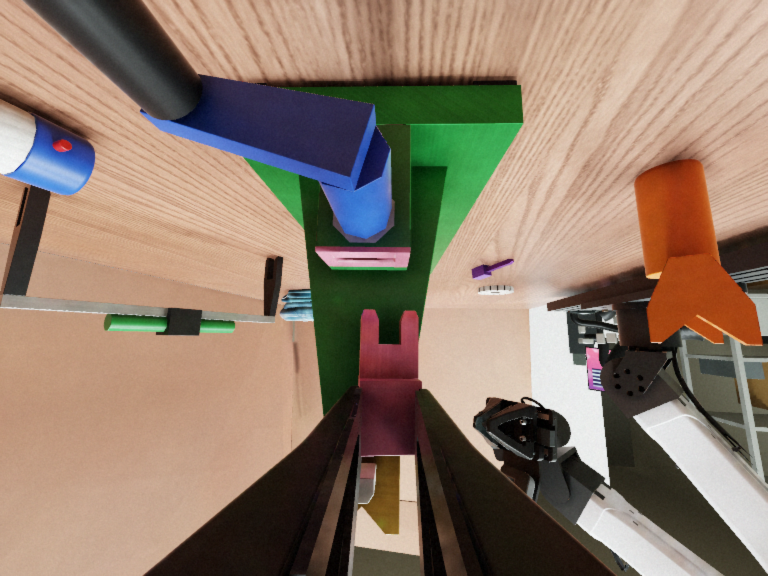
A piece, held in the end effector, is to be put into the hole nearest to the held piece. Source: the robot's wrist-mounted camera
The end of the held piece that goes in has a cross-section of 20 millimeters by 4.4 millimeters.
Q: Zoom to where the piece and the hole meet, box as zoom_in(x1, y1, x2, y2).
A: zoom_in(250, 220, 530, 500)
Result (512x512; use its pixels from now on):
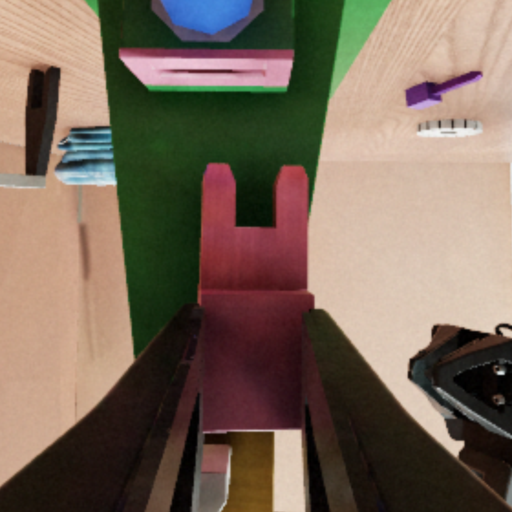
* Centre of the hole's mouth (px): [210, 73]
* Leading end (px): [255, 165]
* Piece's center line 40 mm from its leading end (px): [251, 386]
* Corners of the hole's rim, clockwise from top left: [156, 69], [262, 70], [262, 77], [161, 76]
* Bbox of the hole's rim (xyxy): [156, 69, 262, 77]
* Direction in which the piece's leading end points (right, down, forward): [0.02, -0.98, 0.17]
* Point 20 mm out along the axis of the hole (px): [207, 173]
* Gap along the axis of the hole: 18.4 mm
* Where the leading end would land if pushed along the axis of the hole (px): [256, 73]
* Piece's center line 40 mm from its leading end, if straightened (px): [251, 385]
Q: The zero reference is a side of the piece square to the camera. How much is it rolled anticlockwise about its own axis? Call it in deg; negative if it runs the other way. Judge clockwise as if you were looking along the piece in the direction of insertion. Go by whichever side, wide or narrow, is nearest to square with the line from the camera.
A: -7
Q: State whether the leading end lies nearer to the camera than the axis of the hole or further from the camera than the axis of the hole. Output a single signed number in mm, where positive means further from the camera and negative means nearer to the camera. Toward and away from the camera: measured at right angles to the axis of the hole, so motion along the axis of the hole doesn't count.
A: -1.1
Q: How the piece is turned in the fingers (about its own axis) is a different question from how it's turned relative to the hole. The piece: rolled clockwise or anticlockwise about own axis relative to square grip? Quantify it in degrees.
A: Clockwise, 7°
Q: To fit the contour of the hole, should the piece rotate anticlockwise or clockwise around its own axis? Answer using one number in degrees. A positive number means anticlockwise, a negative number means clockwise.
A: 8
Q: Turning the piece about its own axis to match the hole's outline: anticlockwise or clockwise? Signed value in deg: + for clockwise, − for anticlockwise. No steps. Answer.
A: -8
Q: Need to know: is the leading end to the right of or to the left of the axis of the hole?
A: Right
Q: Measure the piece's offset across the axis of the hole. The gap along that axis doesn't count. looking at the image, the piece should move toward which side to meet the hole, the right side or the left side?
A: the left side
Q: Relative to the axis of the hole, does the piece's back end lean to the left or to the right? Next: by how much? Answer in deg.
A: 0°
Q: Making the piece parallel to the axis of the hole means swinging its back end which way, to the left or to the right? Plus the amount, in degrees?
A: 0°
